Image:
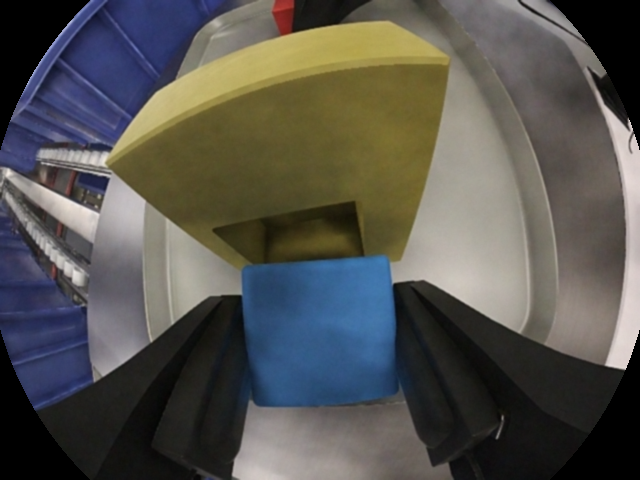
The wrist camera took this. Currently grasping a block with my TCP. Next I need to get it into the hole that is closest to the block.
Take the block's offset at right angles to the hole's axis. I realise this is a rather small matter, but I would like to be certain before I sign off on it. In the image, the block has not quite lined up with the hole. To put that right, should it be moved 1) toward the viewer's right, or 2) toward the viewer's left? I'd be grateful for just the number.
2
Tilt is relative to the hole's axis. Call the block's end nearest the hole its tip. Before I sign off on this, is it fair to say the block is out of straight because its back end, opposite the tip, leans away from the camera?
Yes
